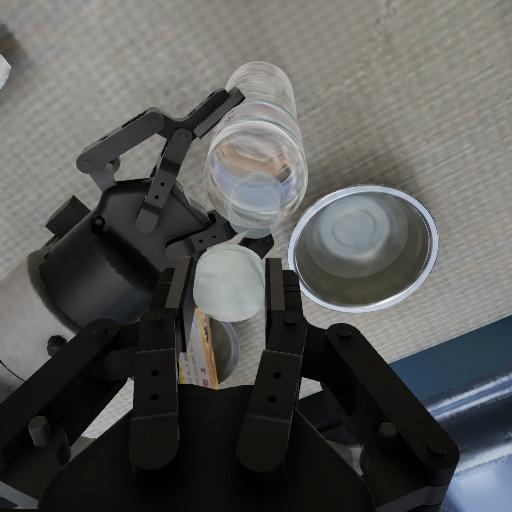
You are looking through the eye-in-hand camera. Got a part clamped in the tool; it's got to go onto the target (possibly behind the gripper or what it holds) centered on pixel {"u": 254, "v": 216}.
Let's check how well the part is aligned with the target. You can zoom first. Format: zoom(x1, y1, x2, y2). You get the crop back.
zoom(160, 160, 320, 320)
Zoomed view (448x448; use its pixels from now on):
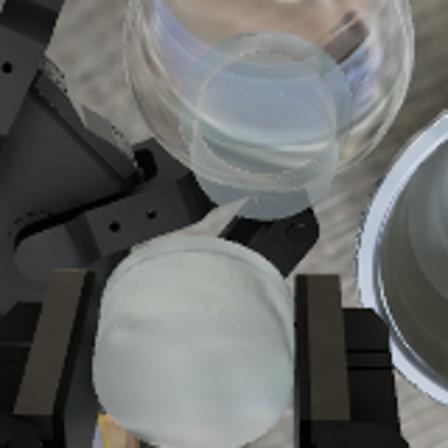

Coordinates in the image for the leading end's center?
(198, 314)

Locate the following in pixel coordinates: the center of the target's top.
(264, 157)

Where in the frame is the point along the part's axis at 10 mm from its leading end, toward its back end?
(194, 357)

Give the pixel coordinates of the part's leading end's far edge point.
(195, 387)

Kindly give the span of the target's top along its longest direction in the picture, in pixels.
148

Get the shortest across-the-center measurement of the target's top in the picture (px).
129

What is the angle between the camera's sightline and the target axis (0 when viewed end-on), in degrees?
28

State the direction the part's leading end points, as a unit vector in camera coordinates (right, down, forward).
[0.03, -0.61, 0.79]

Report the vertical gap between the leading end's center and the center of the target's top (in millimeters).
30.6

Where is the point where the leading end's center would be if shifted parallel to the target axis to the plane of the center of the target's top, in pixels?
(207, 215)

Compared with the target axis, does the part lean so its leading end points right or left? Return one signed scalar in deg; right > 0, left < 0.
1

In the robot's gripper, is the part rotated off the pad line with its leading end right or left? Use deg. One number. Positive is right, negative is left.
1

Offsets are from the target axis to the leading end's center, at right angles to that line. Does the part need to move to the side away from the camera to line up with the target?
No

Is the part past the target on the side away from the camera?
Yes

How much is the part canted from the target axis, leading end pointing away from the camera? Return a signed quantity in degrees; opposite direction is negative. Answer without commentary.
-5

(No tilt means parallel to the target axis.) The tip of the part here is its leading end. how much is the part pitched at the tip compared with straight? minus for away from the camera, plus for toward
+5°

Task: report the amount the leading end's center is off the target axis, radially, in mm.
15.1
